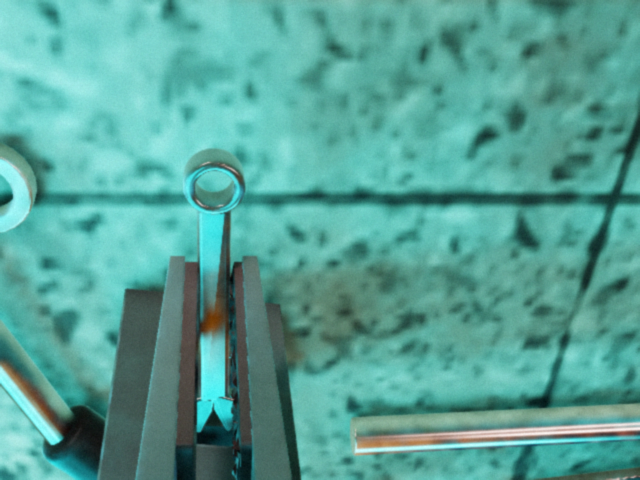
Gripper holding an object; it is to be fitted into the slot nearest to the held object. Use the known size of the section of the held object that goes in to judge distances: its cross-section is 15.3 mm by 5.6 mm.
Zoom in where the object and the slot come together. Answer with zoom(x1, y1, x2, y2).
zoom(80, 210, 350, 480)
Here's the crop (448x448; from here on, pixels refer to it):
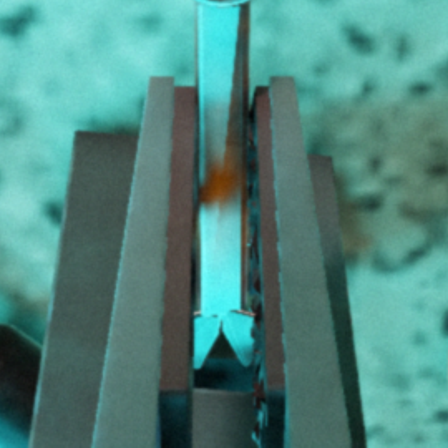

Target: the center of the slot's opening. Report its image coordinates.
(239, 375)

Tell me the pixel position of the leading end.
(221, 358)

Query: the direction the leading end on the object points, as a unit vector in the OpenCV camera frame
[-0.08, 0.84, 0.54]

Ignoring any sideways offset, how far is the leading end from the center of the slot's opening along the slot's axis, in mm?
2 mm

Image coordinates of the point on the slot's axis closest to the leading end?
(241, 368)

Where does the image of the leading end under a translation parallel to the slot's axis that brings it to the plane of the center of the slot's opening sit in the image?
(219, 365)

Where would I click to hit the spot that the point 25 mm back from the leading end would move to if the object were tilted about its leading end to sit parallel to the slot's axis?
(246, 244)

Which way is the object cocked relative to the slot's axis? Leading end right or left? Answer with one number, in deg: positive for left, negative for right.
-8.7

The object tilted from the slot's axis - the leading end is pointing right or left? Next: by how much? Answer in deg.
8.7° right

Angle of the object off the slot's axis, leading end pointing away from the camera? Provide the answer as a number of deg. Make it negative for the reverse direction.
-0.1

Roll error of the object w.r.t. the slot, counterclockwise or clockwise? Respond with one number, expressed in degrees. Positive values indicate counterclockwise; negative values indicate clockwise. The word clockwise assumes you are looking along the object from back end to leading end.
1.1

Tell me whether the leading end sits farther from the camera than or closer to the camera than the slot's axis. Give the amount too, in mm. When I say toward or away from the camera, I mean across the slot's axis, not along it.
1 mm farther

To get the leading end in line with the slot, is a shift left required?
No
